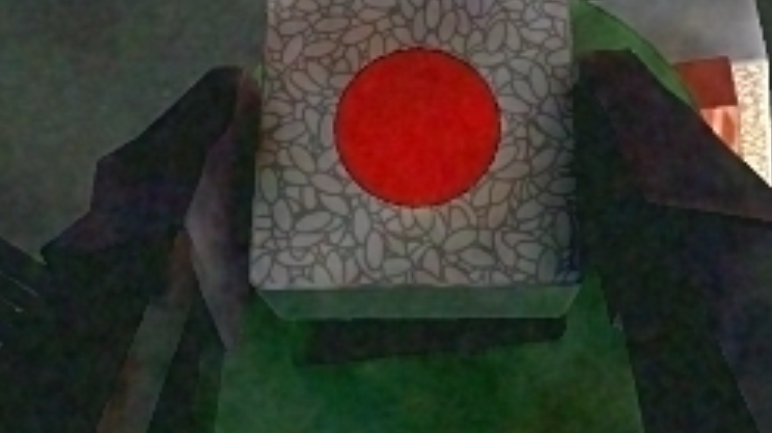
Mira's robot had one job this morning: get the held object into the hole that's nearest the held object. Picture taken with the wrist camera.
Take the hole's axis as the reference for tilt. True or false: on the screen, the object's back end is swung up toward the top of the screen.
False
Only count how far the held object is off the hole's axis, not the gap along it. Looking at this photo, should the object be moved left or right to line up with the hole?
It should be moved left.
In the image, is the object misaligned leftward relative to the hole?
No
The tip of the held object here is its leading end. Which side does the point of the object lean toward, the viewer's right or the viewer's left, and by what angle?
The viewer's left, 15°
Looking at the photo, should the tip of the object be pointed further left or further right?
It should be pointed further right.
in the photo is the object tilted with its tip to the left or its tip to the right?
left
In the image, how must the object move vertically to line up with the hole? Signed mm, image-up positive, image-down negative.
-0.7 mm
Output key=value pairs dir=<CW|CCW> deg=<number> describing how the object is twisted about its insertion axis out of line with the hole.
dir=CW deg=2
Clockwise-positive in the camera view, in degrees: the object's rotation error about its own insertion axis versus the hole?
2°
